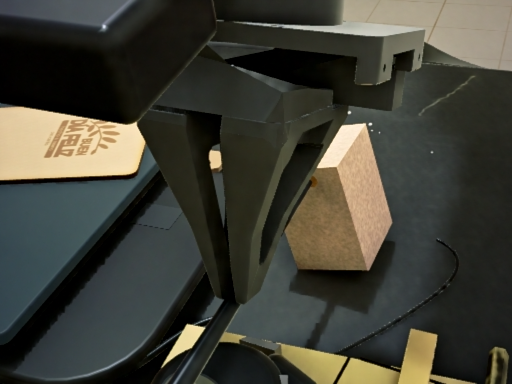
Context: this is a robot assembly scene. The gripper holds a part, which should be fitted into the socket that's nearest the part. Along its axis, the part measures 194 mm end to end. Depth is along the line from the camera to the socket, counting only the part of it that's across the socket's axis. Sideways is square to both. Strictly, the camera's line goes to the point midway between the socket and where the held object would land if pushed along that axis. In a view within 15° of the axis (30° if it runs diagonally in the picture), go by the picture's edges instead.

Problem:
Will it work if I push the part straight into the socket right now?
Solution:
Yes. It's lined up and straight, so slide it straight in.
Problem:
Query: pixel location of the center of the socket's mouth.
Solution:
(311, 181)
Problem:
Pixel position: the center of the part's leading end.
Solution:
(308, 182)
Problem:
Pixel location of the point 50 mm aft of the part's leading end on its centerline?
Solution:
(263, 252)
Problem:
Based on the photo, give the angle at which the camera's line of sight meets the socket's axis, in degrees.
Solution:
39°
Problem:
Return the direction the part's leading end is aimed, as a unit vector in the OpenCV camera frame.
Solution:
[0.42, -0.56, 0.71]
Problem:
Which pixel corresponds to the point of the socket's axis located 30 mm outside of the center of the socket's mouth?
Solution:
(285, 218)
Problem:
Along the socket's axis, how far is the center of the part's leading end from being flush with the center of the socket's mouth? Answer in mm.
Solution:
1 mm
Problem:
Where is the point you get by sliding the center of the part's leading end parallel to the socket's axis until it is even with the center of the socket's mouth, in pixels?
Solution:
(309, 181)
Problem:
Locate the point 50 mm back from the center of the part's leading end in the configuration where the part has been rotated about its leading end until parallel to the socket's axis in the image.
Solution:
(262, 248)
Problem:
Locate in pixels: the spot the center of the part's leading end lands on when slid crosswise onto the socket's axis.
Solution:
(310, 182)
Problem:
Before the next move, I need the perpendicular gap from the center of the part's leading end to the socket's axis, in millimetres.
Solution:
1 mm
